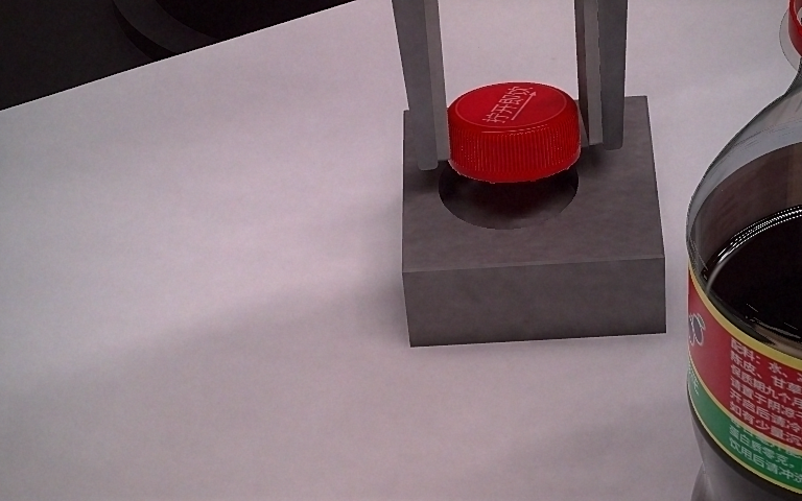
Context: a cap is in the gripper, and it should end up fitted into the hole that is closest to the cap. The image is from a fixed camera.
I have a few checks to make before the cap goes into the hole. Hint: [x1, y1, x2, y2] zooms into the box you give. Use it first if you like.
[380, 90, 650, 360]
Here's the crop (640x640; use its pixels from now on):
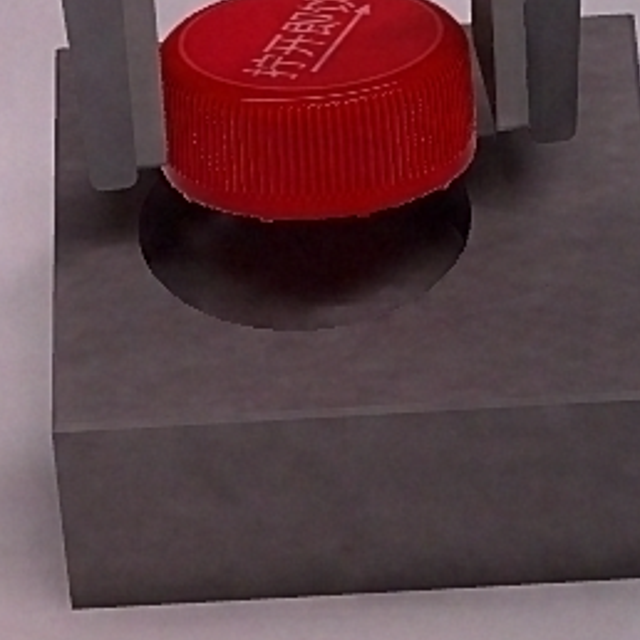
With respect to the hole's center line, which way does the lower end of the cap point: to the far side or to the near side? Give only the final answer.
near side
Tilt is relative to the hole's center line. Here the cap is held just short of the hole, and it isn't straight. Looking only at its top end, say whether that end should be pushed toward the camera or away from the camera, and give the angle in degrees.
Toward the camera, 15°
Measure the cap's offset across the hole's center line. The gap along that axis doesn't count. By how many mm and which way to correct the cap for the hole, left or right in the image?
2 mm left
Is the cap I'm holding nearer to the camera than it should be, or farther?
It's farther than it should be.
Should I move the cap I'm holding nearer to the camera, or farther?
I should move it nearer.
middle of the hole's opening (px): (304, 221)
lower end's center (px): (318, 156)
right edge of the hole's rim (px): (471, 209)
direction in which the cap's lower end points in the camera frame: [0.08, 0.89, 0.45]
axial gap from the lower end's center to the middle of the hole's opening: 5 mm
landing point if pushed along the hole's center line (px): (321, 200)
